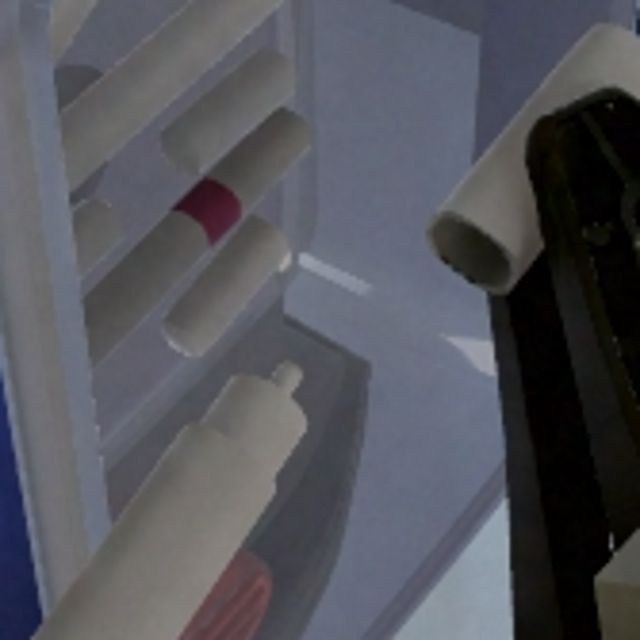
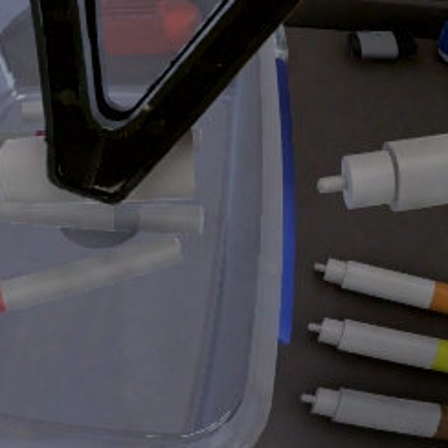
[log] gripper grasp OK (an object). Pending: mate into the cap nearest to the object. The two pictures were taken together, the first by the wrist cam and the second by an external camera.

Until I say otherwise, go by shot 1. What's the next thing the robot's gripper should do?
Swing the object's rear end 4 degrees to the left and 5 degrees away from the viewer, pivoting on its leading end. Move the object 8 mm to the right and 3 mm toward the viewer. Then push it straight in.
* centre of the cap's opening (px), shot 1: (471, 253)
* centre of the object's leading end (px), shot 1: (295, 365)
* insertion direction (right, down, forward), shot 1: [0.65, -0.64, 0.42]
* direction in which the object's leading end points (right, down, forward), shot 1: [0.58, -0.65, 0.50]
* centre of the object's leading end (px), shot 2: (317, 186)
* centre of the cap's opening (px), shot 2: (193, 161)
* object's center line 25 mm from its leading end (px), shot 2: (431, 170)
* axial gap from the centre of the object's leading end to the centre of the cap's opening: 25 mm
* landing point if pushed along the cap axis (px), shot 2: (193, 194)
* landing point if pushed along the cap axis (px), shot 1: (414, 221)
